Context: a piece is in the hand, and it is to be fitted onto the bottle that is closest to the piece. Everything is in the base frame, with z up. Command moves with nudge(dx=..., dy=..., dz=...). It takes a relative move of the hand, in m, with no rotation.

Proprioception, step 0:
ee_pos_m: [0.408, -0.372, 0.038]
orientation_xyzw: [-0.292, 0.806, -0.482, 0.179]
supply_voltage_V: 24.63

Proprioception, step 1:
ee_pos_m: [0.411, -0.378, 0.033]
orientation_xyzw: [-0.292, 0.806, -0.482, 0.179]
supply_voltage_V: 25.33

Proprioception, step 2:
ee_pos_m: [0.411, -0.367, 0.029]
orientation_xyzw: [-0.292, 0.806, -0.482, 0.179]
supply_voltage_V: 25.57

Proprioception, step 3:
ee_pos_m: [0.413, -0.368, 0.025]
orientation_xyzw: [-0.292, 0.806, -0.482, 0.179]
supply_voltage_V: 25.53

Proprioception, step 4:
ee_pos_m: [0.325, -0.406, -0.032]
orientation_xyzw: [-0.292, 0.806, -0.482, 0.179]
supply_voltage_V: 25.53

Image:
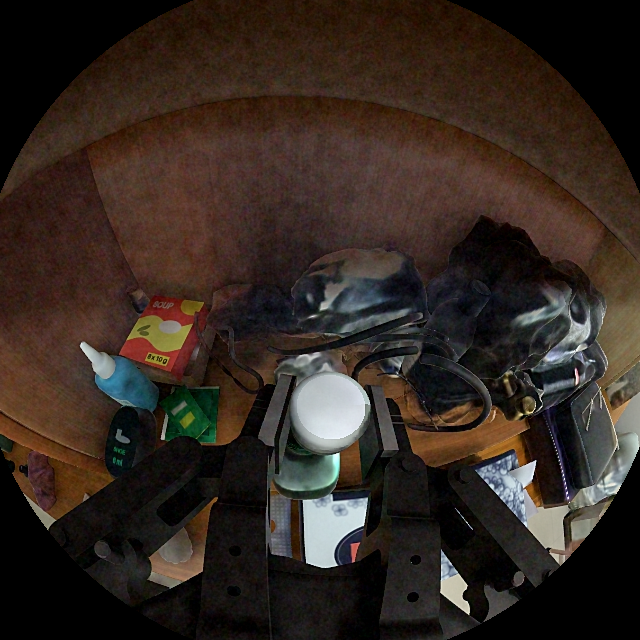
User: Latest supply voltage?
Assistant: 25.53 V
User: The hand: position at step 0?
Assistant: [0.408, -0.372, 0.038]
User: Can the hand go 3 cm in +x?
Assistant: nudge(dx=0.030, dy=0.000, dz=0.000)
